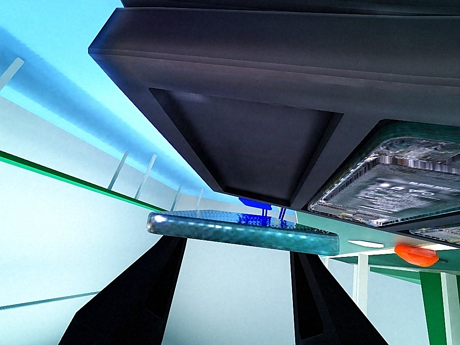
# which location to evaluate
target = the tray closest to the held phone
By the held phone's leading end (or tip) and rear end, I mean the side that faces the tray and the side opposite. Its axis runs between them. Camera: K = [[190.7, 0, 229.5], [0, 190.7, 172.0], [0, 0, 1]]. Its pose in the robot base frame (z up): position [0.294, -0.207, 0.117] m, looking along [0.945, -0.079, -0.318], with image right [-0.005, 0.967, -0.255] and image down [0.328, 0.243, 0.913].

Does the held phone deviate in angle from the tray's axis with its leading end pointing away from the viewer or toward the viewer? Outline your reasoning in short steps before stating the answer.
If it were straight, the held phone would be seen about 83° from end-on
It's seen about 92° from end-on
Its rear end leans 92 - 83 = 9° away from the viewer, so its leading end points toward the viewer
=> Toward
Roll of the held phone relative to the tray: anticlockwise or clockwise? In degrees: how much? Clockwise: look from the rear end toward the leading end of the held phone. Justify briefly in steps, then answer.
Across its leading end, its midline runs from [193, 210] to [288, 221]
Matched to the tray, that would run from [195, 210] to [290, 221]
So it's rolled about 9° clockwise
=> 9 deg clockwise
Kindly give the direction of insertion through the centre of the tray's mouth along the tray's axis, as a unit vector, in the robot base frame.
[0.00, 0.00, -1.00]
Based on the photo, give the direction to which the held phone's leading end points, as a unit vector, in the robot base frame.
[-0.15, -0.14, -0.98]
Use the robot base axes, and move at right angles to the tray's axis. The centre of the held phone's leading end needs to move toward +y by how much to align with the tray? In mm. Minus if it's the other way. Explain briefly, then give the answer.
Move to the right ≈ 0.1 mm, along [-0.03, 1.00, 0.00]
Move away from the viewer ≈ 0.4 mm, along [1.00, 0.03, 0.00]
y: 0.1 × 1.0 + 0.4 × 0.03 = 0.1 mm
=> +0.1
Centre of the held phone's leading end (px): [240, 215]
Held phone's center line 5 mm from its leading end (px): [239, 221]
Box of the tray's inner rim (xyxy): [148, 87, 349, 206]
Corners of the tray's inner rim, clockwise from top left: [148, 87], [349, 104], [290, 206], [224, 192]
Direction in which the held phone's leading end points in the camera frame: [0.11, -0.98, 0.18]
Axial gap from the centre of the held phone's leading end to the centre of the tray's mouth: 36.2 mm
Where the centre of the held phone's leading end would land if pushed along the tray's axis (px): [250, 173]
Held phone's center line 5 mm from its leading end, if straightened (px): [238, 221]
